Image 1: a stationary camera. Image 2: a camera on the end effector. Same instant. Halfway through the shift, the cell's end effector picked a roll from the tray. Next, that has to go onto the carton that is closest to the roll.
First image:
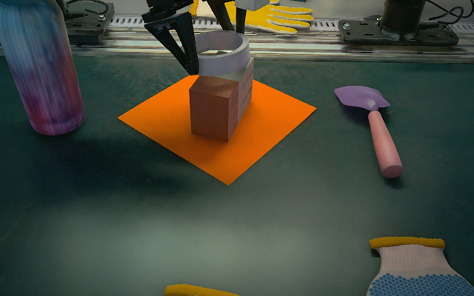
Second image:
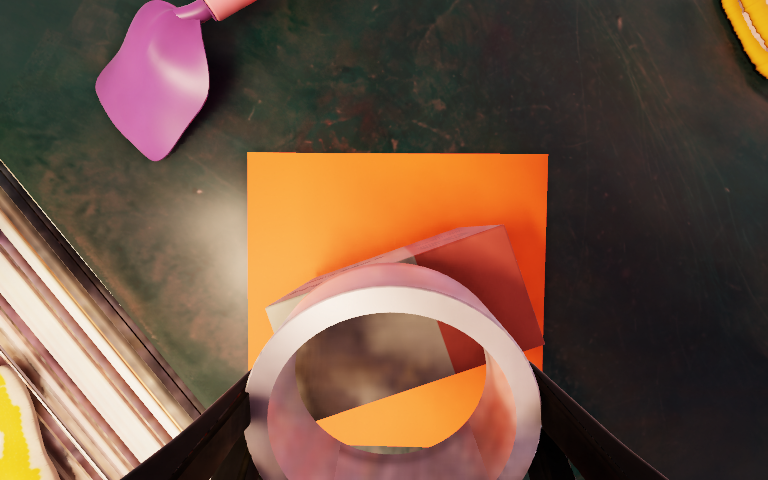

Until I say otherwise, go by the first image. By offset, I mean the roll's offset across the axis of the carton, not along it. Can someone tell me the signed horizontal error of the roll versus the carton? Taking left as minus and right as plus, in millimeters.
-7.9 mm
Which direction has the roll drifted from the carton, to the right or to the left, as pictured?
It has drifted to the left.
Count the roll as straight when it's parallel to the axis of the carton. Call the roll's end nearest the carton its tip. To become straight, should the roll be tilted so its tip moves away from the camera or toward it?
It should be tilted so its tip moves away from the camera.
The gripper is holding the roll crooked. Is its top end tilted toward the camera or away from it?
away
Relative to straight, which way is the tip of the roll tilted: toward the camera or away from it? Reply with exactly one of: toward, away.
toward
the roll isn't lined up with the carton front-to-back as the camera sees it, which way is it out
back, away from the camera
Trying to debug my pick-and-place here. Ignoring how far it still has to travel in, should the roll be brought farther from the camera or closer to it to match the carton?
Closer
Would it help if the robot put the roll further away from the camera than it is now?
No
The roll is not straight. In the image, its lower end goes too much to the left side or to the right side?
right
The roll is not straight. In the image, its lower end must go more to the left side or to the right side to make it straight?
left
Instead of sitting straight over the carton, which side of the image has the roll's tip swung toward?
Right
